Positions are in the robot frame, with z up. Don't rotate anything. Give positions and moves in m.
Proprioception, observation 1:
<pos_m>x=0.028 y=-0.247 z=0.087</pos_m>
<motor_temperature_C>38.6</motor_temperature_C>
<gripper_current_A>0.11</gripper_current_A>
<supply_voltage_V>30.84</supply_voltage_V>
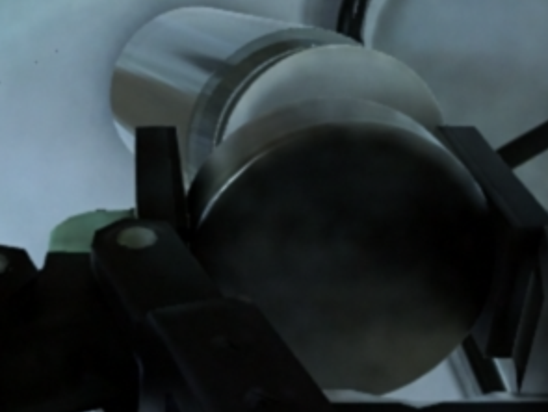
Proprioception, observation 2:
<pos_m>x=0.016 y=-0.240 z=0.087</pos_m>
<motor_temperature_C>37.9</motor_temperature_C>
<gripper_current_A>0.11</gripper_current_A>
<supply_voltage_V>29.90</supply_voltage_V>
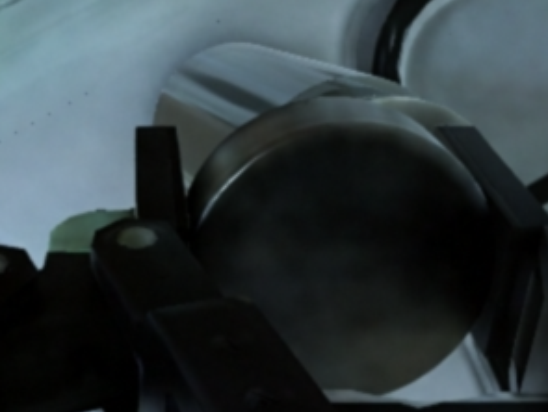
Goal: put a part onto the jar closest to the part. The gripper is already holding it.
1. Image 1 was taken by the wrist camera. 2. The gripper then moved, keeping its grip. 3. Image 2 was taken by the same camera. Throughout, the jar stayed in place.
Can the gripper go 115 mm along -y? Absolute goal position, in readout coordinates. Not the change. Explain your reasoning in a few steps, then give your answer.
Now at x=0.016 y=-0.240 z=0.087
Move by x=0.000 y=-0.115 z=0.000
x: 0.016 + 0.000 = 0.016
y: -0.240 - 0.115 = -0.355
z: 0.087 + 0.000 = 0.087
Final answer: x=0.016 y=-0.355 z=0.087
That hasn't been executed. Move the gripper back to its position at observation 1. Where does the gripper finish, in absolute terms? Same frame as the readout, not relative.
x=0.028 y=-0.247 z=0.087
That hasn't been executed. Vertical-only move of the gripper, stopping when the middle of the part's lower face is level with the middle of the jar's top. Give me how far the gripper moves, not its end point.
x=0.000 y=0.000 z=-0.014
